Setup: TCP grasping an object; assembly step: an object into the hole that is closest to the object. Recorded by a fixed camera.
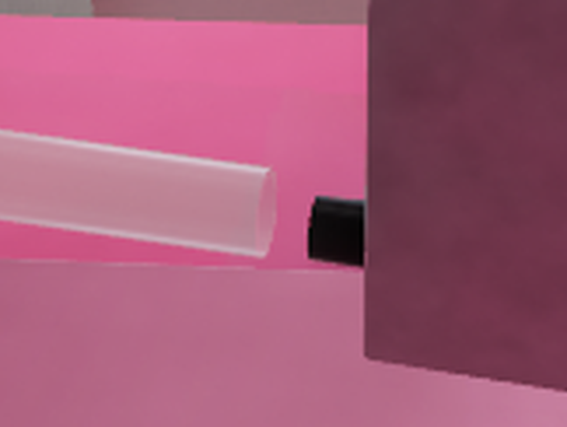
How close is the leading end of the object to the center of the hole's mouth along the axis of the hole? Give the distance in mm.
5.0 mm
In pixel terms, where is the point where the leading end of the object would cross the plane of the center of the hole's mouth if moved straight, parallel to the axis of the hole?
(268, 221)
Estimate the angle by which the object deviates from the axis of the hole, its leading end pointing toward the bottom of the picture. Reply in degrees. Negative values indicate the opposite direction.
1
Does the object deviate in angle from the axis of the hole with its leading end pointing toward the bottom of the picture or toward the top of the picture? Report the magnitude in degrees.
down, 1°
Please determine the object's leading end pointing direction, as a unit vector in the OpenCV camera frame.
[-0.99, -0.14, 0.07]
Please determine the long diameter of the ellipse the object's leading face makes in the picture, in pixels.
66 px
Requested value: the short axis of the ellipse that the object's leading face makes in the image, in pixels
12 px
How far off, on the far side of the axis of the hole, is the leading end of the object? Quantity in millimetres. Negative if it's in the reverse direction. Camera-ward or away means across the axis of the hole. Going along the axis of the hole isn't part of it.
1.4
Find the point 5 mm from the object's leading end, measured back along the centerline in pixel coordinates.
(360, 234)
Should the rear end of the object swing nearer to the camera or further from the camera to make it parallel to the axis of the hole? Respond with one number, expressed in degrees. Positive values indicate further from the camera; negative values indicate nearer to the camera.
0
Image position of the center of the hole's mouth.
(266, 213)
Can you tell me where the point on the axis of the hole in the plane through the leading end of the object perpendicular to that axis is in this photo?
(312, 219)
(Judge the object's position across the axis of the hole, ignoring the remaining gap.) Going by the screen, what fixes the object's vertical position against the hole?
Bring it higher
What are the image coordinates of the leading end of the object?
(314, 228)
